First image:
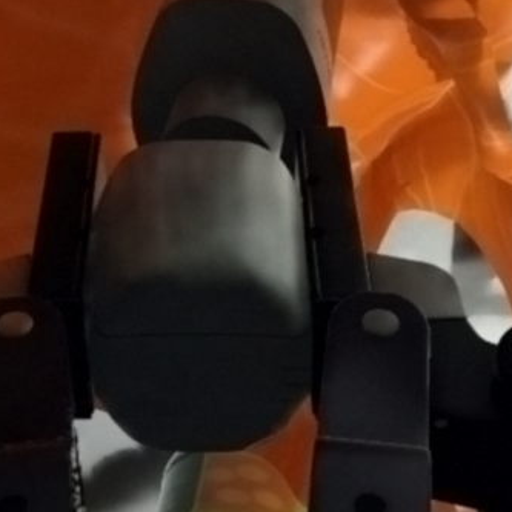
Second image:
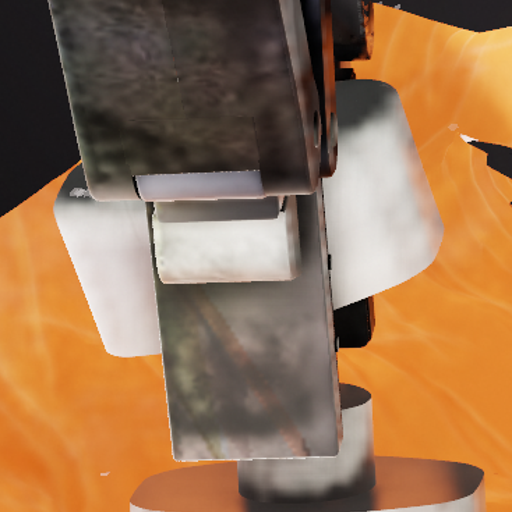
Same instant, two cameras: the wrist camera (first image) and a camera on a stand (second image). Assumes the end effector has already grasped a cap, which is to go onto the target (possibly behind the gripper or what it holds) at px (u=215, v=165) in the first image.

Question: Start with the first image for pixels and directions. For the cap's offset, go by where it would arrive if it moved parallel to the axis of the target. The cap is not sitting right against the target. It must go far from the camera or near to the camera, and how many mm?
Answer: Near to the camera, by 2.5 mm.
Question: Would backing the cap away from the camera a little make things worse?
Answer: Yes
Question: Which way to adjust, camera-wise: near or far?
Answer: Near.
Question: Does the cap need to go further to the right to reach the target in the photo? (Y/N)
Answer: N
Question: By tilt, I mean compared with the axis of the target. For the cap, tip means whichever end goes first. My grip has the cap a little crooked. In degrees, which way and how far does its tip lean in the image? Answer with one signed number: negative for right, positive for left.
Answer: 13°
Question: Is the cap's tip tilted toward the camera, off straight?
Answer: Yes.
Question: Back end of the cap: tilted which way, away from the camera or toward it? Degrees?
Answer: Away from the camera, 12°
